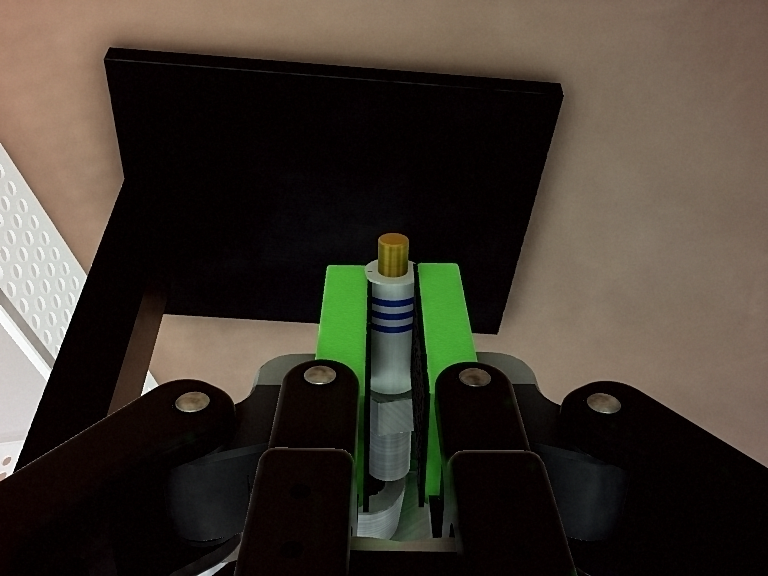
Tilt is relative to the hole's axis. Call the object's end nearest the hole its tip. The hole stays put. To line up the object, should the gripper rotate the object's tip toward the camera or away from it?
Rotate the tip 14° away from the camera.
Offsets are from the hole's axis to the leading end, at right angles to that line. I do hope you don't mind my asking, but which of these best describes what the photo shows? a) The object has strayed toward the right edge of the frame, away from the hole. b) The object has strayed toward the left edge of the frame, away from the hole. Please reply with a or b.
a
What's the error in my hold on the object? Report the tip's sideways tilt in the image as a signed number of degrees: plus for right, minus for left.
5°
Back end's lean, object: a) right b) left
b
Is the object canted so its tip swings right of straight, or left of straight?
Right
